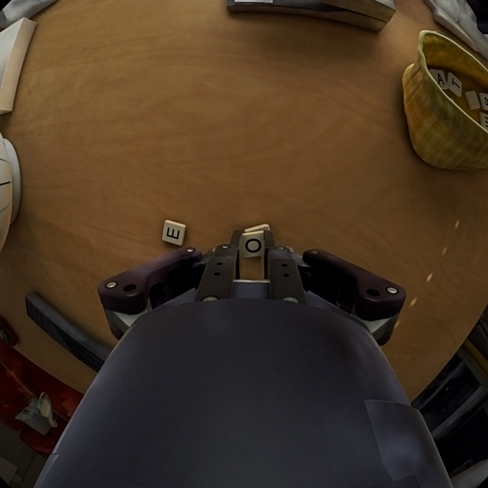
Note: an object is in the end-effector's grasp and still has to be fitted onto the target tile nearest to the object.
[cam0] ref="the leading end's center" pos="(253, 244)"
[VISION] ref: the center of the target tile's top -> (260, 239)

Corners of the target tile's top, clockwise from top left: (245, 231), (268, 224), (274, 246), (252, 252)
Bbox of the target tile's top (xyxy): [245, 224, 274, 252]
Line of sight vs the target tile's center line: 18°

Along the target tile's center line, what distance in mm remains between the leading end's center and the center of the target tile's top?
Hard to tell at this size: about 11 to 30 mm. A closer look would help.
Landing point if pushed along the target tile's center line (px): (253, 238)

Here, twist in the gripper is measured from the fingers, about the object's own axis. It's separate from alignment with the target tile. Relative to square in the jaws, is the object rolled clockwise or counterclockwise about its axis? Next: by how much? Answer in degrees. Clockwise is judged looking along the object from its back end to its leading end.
Counterclockwise, 10°

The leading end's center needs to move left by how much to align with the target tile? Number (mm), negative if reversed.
-5.3

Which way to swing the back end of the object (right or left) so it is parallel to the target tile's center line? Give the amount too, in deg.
Can't tell exactly from this view: somewhere between 8° left and 24° right. A closer look or another angle would help.

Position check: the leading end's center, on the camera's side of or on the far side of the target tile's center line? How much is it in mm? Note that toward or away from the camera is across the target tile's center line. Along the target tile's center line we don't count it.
Camera's side, 0.4 mm

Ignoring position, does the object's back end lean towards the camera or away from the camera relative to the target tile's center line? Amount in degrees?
Can't tell exactly from this view: somewhere between 31° towards and 0°. A closer look or another angle would help.
